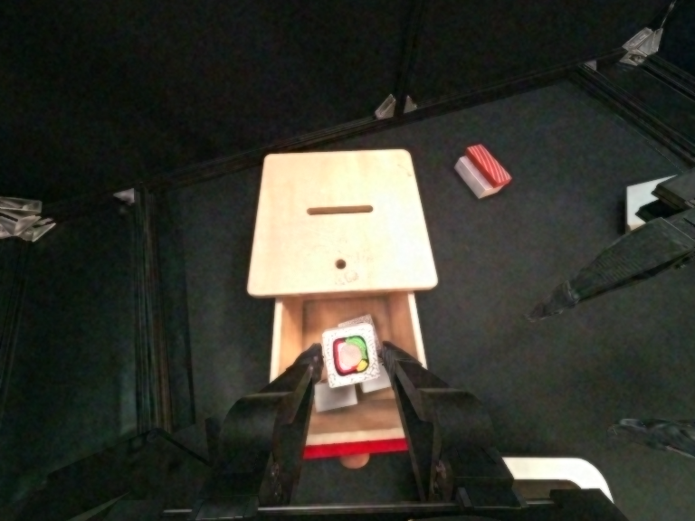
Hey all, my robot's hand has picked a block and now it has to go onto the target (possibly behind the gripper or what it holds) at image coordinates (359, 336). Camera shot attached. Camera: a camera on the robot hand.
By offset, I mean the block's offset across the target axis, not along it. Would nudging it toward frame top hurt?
No

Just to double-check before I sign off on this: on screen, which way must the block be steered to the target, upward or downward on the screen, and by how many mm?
Upward, 12.7 mm

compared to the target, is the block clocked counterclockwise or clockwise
clockwise

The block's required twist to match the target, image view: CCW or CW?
CCW

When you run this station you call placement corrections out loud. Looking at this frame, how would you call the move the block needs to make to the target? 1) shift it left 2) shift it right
2

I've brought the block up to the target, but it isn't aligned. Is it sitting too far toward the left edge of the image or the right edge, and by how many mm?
The left edge, 11.5 mm

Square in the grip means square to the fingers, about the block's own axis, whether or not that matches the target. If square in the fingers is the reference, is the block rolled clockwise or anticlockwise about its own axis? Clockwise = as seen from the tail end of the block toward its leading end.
Anticlockwise

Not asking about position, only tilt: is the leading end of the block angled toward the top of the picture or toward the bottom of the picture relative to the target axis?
Up

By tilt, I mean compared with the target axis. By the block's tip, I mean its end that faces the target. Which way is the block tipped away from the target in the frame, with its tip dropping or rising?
rising

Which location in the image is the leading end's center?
(348, 349)

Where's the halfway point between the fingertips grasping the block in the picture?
(350, 348)

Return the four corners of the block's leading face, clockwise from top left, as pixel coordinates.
(322, 329), (367, 321), (375, 370), (328, 379)

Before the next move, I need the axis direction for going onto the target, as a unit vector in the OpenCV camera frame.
[0.00, 0.38, 0.92]

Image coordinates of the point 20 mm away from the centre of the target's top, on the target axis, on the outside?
(360, 334)

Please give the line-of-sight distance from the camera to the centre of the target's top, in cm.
23.4 cm

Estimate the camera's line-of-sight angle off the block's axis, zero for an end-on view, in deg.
10°

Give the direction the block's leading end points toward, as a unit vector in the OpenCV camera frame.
[-0.07, 0.24, 0.97]

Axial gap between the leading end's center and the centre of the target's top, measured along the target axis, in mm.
Hard to tell when looking along the axis: probably 44 to 69 mm. A look from the side would help.

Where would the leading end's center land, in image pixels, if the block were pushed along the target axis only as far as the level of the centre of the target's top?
(348, 349)

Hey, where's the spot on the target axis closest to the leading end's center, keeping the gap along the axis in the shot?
(362, 332)
